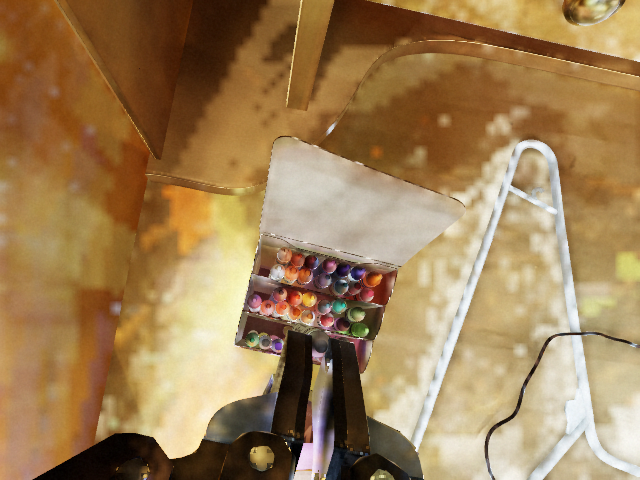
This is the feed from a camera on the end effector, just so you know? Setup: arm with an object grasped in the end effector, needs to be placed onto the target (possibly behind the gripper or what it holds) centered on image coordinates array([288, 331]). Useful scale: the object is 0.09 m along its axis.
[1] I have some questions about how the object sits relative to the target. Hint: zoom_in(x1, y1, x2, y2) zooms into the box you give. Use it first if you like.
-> zoom_in(240, 290, 340, 390)
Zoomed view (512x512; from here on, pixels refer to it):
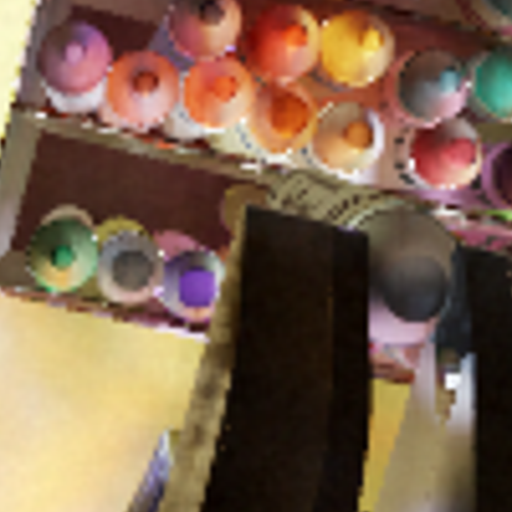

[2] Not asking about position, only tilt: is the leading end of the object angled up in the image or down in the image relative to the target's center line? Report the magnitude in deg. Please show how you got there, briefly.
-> Leading end at (305, 209)
50 mm back along its center line: (350, 241)
If it were straight, that would be at (379, 220)
The difference has a component of 20.9 px down in the image
At about 14.58 px/mm, that's 20.9 / 14.58 = 1.4 mm
Its back end leans asin(1.4 / 50) = 2° that way, so its leading end points up in the image
Final answer: Up, 2°

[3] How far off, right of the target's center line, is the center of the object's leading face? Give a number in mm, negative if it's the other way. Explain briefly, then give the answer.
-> Leading end at (305, 209), target at (247, 211)
Gap along the axis ≈ 105.0 mm
Pushed straight on, it lands at (228, 197)
Its miss has a component of 20.0 px left
Scale that way ≈ 6.98 px/mm
Offset = 20.0 / 6.98 = 2.9 mm
Final answer: -2.9

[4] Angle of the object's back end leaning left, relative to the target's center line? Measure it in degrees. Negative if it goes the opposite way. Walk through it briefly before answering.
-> Leading end at (305, 209)
50 mm back along its center line: (350, 241)
If it were straight, that would be at (379, 220)
The difference has a component of 28.5 px left
At about 14.07 px/mm, that's 28.5 / 14.07 = 2.0 mm
Its back end leans asin(2.0 / 50) = 2° that way, so its leading end points right
Final answer: 2

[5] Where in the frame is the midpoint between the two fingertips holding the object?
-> (375, 384)

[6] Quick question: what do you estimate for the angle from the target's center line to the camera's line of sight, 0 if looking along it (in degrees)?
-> 5°

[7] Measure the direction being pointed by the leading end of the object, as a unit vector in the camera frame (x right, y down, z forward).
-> [-0.11, 0.17, 0.98]
